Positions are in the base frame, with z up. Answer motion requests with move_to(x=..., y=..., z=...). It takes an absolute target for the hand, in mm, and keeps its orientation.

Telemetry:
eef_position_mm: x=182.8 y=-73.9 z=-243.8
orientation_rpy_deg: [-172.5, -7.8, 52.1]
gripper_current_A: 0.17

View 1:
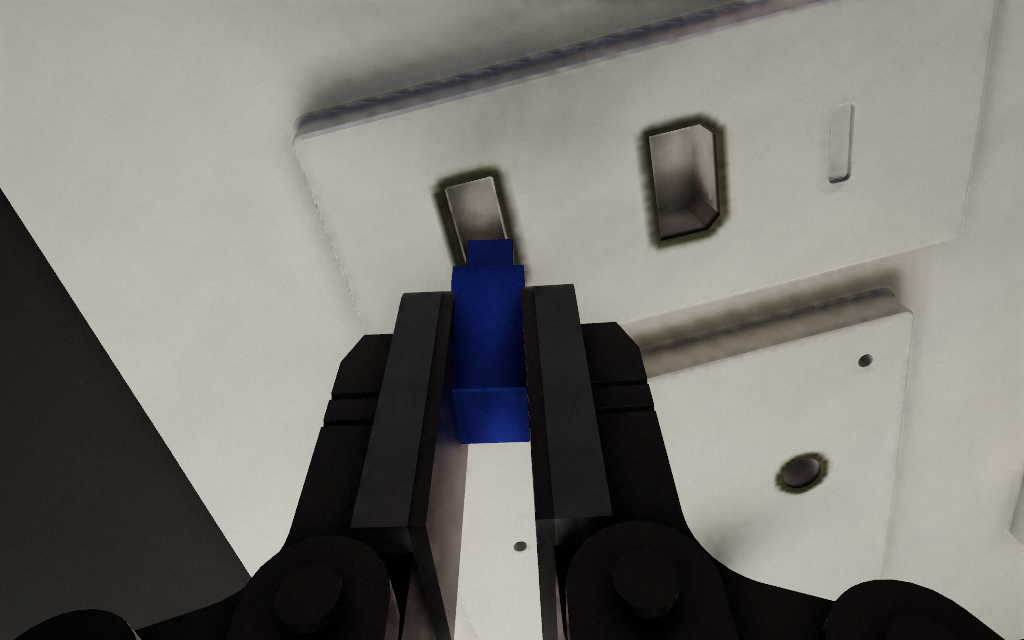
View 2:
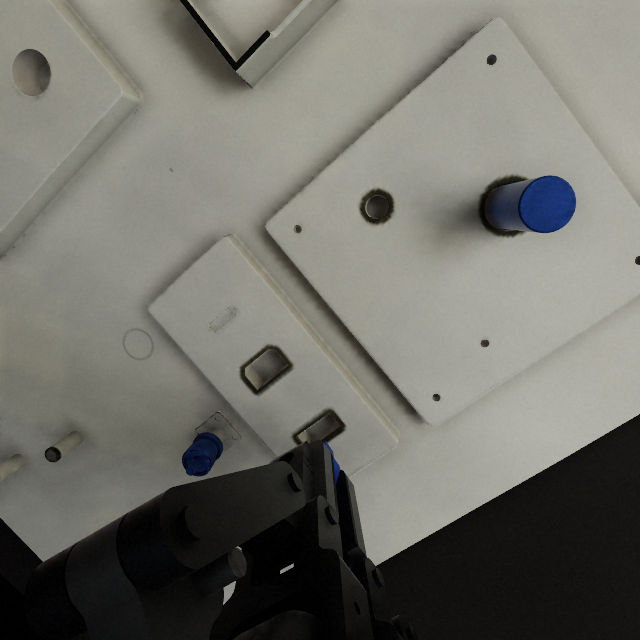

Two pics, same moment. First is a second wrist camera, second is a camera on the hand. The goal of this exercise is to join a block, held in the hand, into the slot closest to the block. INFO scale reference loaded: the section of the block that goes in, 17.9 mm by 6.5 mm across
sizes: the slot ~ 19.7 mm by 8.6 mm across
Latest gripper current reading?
0.17 A

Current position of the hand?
x=182.8 y=-73.9 z=-243.8

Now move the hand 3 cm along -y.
move_to(x=182.8, y=-103.9, z=-243.8)

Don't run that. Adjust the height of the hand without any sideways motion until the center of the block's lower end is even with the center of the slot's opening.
move_to(x=182.8, y=-73.9, z=-264.2)
